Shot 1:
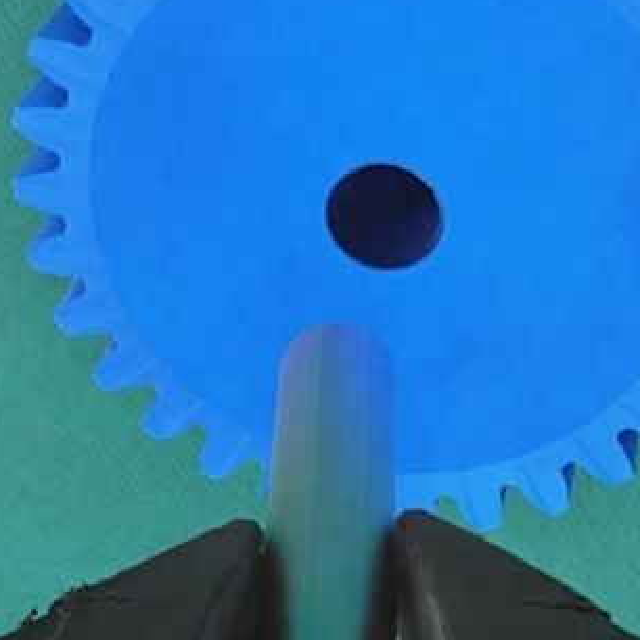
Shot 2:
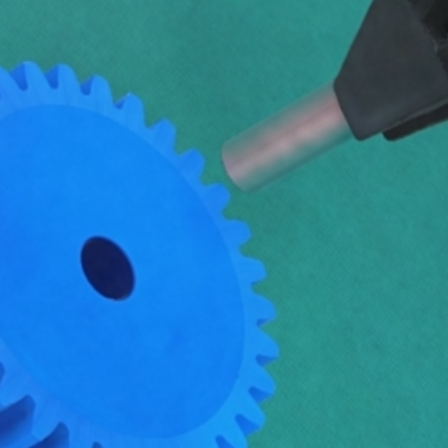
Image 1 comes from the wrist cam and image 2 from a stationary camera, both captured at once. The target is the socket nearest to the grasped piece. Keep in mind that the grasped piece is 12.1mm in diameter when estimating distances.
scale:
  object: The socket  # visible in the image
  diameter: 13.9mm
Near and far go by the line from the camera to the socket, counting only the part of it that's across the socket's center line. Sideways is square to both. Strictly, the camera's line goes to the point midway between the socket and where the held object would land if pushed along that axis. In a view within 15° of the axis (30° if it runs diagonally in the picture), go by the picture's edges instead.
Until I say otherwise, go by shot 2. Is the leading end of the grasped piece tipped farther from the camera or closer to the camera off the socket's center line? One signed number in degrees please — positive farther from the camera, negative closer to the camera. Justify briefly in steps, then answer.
If it were straight, the grasped piece would be seen about 52° from end-on
It's seen about 61° from end-on
Its tail end leans 61 - 52 = 9° farther from the camera, so its leading end points closer to the camera
Answer: -9
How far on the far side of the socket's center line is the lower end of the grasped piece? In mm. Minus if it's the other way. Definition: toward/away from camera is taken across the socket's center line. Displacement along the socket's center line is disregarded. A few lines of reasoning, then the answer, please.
Shot 2: leading end at [239, 168], socket at [108, 268]
Shot 1: leading end at [338, 369], socket at [384, 217]
Let g be the gap along the axis, d the offset away from shot 2's camera, and s the offset downward in shot 2
s ≈ -2.7 mm
In shot 2 it looks 32.9 mm out along the axis: 0.75 g + 0.66 d = 32.9
In shot 1 it looks 0.7 mm across the axis (right is positive): 0.88 d + 0.47 s = 0.7
Solving: g = 41.9 mm, d = 2.2 mm
Answer: 2.2
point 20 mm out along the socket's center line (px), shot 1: [357, 294]
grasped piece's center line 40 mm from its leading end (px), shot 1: [326, 613]
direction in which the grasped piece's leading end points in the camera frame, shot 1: [0.08, -0.56, 0.82]
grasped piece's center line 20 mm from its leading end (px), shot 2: [316, 123]
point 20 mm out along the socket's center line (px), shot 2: [169, 228]
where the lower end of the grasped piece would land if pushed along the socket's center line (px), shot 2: [107, 253]
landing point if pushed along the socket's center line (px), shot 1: [398, 196]
